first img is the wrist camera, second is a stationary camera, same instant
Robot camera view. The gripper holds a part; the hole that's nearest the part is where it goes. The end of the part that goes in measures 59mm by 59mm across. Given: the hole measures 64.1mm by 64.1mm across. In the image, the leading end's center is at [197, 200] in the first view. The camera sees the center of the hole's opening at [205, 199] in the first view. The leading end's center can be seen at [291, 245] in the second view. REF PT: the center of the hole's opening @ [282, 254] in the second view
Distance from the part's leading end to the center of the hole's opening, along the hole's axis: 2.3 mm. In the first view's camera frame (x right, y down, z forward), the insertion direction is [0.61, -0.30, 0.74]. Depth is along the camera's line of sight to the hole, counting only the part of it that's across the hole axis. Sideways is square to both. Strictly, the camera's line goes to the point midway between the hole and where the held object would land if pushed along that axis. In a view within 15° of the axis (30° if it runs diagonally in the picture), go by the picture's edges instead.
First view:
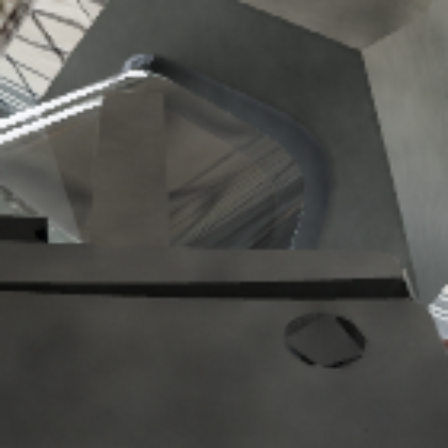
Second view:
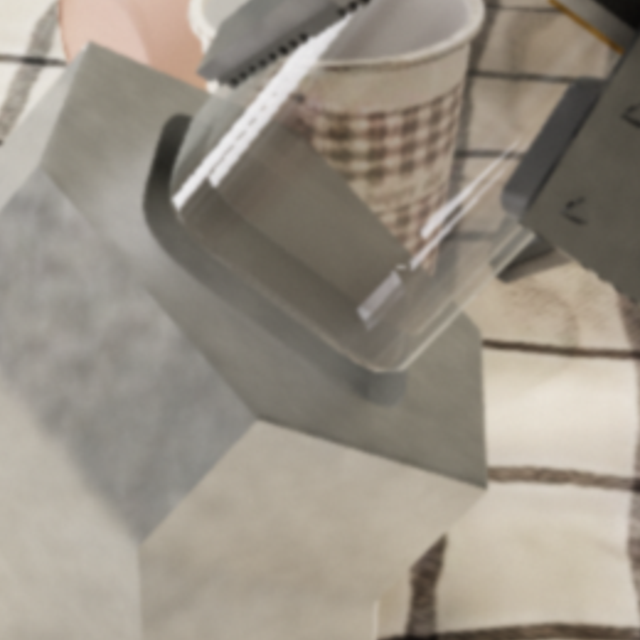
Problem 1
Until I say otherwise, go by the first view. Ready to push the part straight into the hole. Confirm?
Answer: No. Twist the part 3.2° counterclockwise, as seen from its tail end. Then push it straight in.
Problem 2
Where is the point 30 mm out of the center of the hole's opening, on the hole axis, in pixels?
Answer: [125, 250]
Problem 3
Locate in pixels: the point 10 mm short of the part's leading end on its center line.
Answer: [171, 217]
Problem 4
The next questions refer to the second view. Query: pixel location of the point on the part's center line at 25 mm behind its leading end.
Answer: [370, 155]
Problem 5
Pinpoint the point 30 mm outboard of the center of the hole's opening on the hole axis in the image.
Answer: [379, 147]
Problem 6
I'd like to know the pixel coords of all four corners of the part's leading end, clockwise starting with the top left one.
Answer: [196, 108], [408, 269], [395, 397], [154, 217]
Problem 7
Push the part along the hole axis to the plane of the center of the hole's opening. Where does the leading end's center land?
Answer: [283, 253]
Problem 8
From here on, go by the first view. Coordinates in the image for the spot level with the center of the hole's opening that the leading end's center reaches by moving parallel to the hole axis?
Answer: [203, 197]
